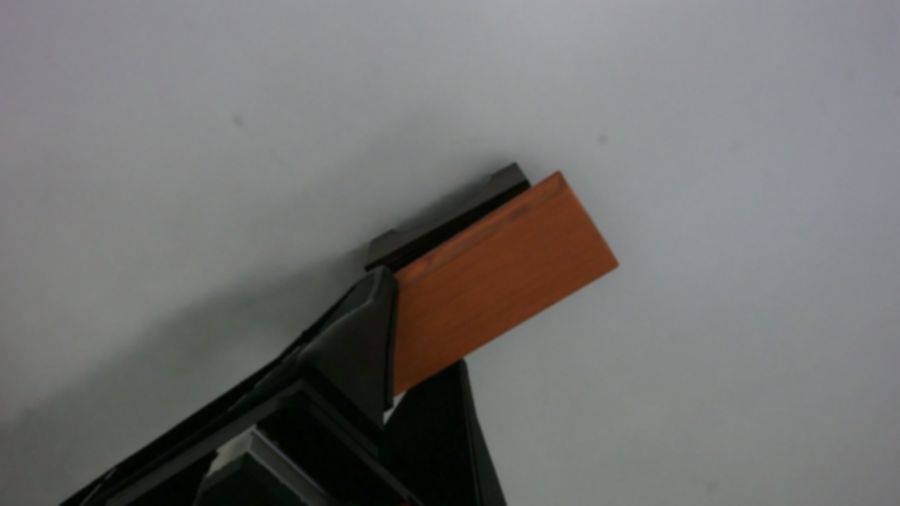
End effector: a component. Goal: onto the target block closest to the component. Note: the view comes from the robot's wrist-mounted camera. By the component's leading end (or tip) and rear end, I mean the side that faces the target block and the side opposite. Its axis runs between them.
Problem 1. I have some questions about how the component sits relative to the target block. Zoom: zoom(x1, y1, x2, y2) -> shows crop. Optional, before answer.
zoom(190, 16, 680, 506)
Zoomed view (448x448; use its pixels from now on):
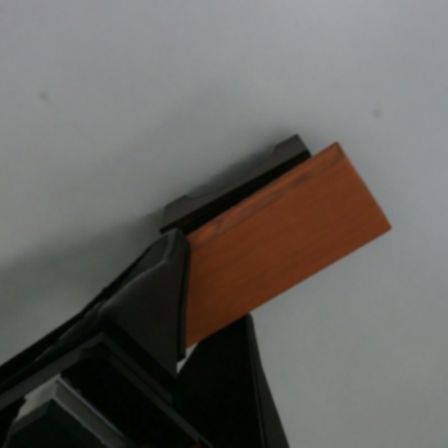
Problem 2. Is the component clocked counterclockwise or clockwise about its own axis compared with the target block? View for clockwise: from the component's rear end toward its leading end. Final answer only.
Counterclockwise
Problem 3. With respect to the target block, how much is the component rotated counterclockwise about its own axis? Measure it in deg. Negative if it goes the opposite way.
6
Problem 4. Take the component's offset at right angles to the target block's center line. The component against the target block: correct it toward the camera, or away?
toward the camera
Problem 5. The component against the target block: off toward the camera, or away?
away
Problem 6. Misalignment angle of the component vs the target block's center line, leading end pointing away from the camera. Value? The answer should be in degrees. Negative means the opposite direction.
-9
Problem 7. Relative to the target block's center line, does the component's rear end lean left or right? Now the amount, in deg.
Left, 1°
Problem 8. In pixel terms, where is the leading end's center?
(244, 245)
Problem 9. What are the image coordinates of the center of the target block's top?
(252, 225)
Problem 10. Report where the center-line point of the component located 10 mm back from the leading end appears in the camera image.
(246, 261)
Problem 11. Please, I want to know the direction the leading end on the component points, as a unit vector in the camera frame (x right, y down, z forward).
[-0.04, -0.46, 0.89]
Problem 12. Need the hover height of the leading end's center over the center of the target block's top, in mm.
12.1 mm
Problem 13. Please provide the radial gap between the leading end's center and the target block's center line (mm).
4.2 mm
